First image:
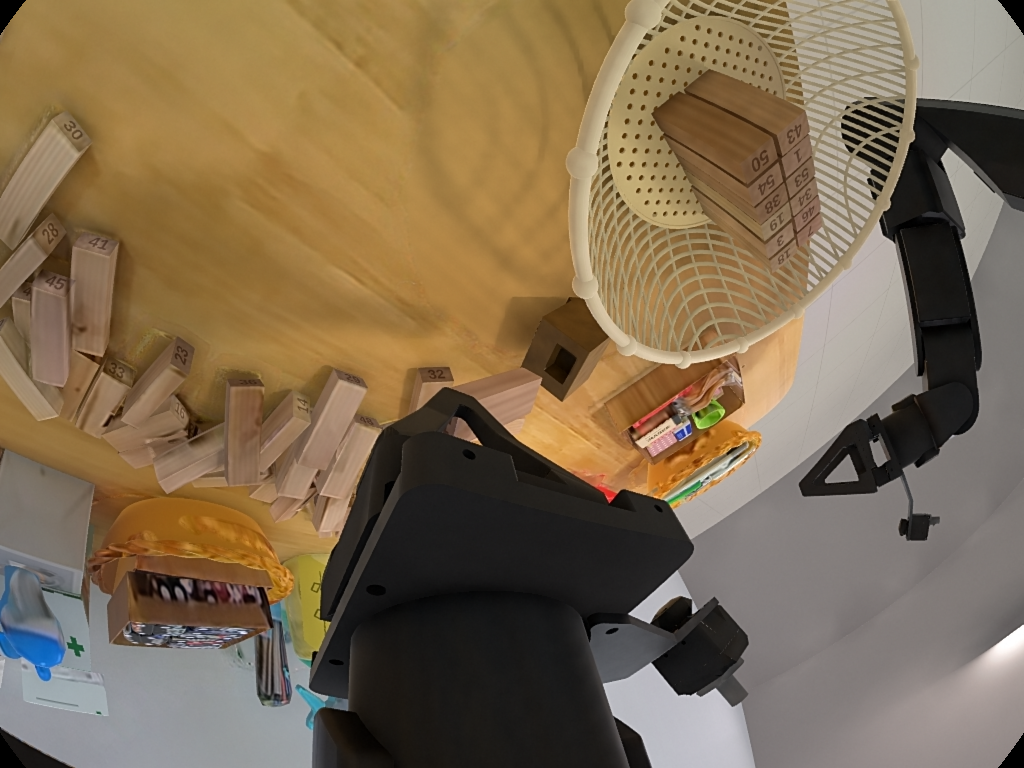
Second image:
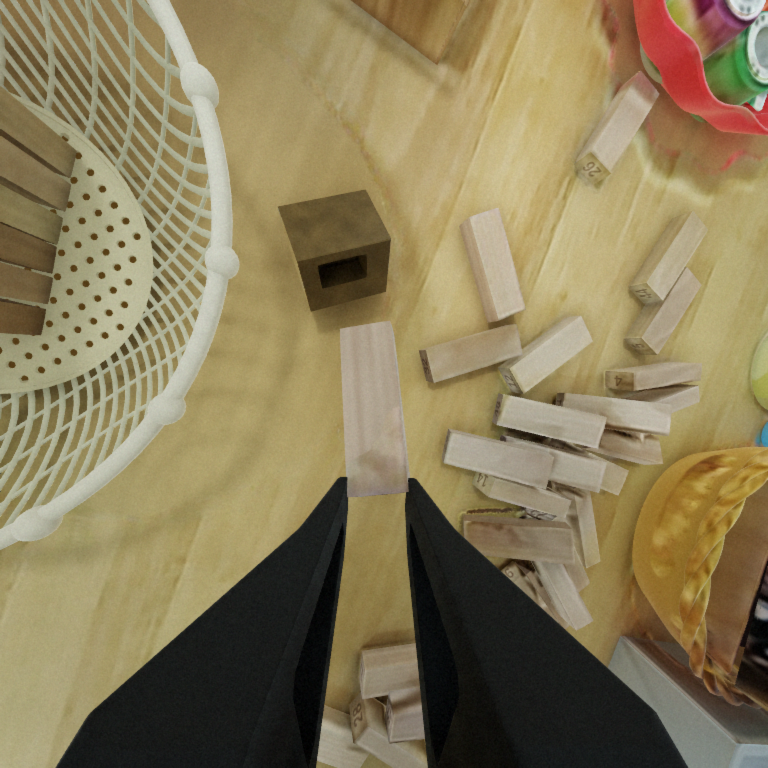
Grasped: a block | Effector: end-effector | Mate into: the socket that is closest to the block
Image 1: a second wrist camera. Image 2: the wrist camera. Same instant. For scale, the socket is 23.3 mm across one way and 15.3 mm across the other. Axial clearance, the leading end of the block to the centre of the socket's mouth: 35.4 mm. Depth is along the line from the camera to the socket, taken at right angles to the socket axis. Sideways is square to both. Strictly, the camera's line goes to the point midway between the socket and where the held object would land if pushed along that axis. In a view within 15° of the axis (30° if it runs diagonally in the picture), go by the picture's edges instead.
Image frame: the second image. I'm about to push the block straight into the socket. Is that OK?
No. Tilt the block's back end 16 degrees to the right, pivoting on its leading end. Turn it 13 degrees clockwise, as seen from its back end. Then push it straight in.
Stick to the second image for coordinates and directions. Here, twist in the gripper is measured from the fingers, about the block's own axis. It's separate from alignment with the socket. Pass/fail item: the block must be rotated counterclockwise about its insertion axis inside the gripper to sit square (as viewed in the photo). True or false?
False
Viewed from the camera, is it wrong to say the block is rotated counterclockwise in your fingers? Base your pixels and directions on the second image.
No
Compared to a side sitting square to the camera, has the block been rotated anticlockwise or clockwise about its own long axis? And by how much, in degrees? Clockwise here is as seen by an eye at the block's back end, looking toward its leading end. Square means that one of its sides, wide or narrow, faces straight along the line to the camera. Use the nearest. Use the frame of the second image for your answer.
10 degrees anticlockwise
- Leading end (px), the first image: (526, 390)
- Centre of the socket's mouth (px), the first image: (559, 364)
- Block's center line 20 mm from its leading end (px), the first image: (505, 397)
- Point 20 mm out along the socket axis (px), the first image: (541, 378)
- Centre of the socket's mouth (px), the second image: (343, 271)
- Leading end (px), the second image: (368, 331)
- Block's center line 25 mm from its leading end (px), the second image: (372, 386)
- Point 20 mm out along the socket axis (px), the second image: (357, 304)
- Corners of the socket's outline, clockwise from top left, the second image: (317, 265), (366, 253), (366, 277), (322, 288)
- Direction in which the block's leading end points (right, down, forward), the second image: [-0.09, -0.94, 0.32]
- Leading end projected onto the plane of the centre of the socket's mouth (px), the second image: (342, 271)
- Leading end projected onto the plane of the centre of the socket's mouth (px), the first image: (560, 364)
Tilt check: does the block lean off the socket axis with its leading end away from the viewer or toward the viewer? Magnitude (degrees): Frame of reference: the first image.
13 degrees away
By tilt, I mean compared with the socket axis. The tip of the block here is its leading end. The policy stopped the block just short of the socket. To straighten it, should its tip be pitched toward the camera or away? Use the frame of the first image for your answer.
Its tip should be pitched toward the camera.
